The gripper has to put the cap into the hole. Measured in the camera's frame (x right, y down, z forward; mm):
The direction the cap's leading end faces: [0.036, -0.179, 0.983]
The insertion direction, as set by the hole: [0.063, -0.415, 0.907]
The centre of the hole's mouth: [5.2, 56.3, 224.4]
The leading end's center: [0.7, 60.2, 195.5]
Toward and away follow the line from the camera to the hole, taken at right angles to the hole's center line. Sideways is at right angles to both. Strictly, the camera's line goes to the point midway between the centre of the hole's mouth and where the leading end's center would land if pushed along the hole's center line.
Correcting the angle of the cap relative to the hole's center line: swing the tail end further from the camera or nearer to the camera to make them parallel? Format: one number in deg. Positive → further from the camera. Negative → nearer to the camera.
14
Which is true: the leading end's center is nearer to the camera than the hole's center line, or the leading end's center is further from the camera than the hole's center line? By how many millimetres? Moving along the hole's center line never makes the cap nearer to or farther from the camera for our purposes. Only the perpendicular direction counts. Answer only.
nearer, 8 mm
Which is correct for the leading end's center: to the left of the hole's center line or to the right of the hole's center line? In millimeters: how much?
left, 3 mm
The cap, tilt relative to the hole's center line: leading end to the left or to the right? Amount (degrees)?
left, 1°
